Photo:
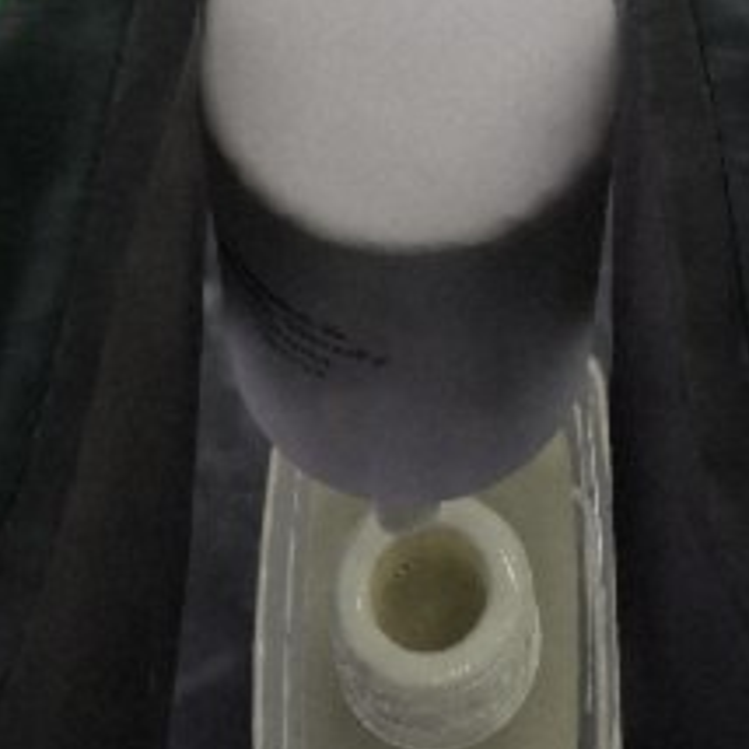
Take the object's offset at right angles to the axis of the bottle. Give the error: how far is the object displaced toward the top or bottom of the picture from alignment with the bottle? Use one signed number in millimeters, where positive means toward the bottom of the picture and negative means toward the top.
+1 mm
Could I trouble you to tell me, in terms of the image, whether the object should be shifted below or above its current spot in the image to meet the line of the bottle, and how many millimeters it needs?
Above, 1 mm
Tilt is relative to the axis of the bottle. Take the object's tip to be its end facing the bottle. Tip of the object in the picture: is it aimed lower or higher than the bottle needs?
lower
